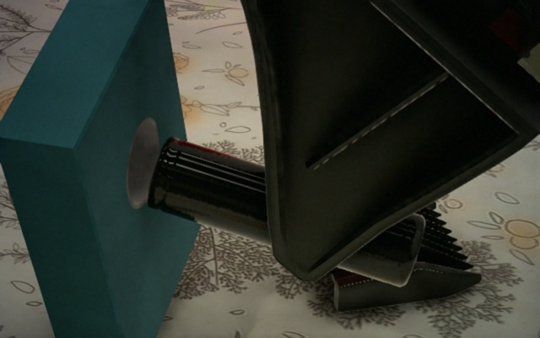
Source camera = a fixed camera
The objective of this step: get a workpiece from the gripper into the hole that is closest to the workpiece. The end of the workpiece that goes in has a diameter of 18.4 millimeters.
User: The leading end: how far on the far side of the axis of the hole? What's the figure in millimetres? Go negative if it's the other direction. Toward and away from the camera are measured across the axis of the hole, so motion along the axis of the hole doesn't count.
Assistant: 1.5
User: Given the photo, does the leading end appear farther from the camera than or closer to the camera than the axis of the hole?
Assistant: Farther
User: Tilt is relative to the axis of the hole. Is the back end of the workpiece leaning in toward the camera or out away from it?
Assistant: away
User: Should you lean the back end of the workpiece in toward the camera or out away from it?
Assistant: toward
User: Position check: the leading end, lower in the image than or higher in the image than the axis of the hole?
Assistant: Lower
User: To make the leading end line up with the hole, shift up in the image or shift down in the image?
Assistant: Up
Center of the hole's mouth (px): (143, 163)
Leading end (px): (156, 170)
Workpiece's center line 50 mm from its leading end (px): (349, 232)
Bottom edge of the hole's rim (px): (136, 204)
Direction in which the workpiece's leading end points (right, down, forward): [-0.95, -0.30, 0.02]
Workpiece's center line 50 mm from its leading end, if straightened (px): (354, 201)
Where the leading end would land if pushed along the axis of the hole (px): (144, 168)
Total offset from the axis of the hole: 1.9 mm
